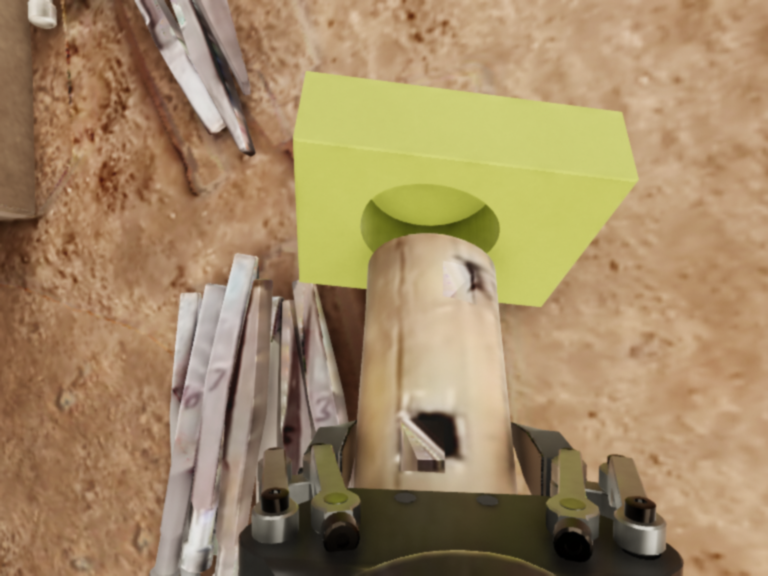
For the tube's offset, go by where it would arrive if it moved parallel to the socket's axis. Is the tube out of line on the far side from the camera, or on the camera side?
On the far side from the camera, 26.4 mm.
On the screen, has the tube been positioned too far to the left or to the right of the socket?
It has been positioned too far to the right.
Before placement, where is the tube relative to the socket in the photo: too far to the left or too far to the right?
It's too far to the right.
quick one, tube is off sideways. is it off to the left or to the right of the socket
to the right
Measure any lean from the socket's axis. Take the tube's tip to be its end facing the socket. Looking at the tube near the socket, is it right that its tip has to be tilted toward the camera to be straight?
Yes
